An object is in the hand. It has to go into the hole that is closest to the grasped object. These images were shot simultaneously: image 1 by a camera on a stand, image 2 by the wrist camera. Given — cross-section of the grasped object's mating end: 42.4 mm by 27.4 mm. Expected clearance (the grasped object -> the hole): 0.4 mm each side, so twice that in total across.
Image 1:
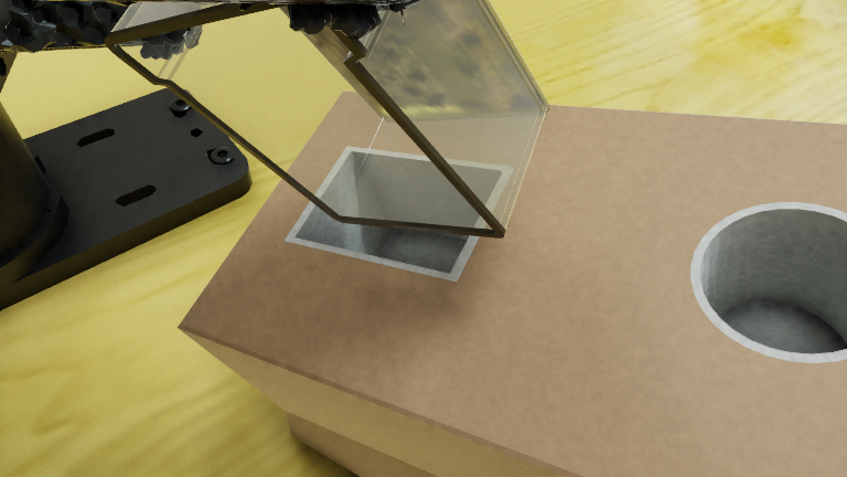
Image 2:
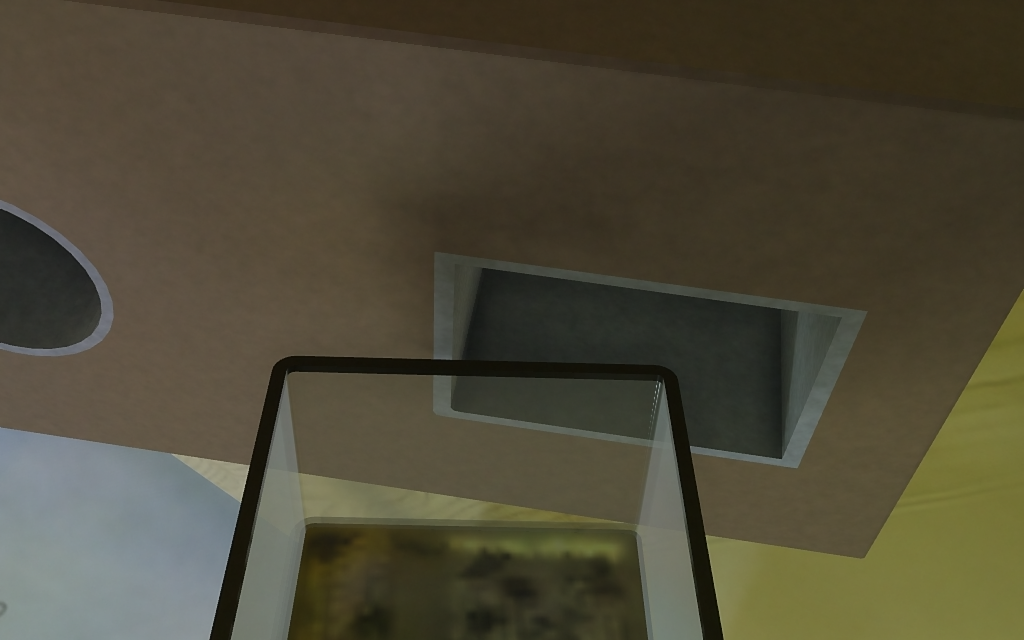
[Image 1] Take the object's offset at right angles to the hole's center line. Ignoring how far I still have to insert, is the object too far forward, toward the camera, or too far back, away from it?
It's too far forward.

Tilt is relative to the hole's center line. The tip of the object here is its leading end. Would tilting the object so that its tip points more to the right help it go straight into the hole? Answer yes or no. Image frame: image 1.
no

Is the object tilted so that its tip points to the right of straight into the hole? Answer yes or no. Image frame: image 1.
yes

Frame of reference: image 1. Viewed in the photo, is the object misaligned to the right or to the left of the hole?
Right

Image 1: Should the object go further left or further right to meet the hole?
left
